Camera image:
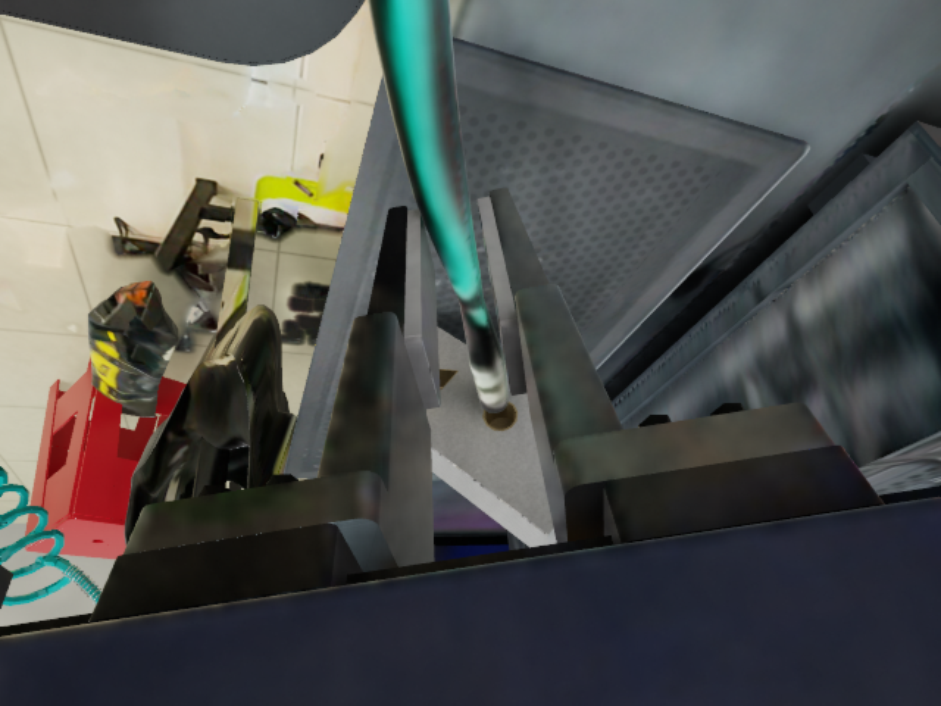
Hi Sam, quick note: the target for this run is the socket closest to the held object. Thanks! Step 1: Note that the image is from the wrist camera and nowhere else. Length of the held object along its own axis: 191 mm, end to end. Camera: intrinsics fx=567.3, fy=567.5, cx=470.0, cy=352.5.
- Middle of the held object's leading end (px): [494, 400]
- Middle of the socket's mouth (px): [500, 414]
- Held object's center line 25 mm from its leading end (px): [489, 369]
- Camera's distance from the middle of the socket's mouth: 22.0 cm
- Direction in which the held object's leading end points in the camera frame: [0.10, 0.50, 0.86]
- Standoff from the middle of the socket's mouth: 5.9 mm
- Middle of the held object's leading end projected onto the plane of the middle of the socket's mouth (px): [495, 407]
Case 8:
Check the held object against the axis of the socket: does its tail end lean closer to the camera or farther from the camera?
Closer
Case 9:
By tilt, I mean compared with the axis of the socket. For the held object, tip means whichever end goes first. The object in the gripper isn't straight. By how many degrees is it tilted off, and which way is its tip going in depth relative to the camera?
2°, tip away from the camera
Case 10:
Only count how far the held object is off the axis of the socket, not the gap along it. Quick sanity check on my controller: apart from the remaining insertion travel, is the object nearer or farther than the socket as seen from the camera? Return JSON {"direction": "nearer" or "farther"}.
{"direction": "farther"}
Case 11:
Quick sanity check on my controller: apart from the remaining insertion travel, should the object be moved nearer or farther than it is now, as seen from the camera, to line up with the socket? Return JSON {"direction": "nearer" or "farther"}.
{"direction": "nearer"}
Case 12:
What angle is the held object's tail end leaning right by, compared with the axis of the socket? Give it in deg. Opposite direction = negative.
-1
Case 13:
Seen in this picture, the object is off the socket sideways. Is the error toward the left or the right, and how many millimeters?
Toward the left, 1.7 mm
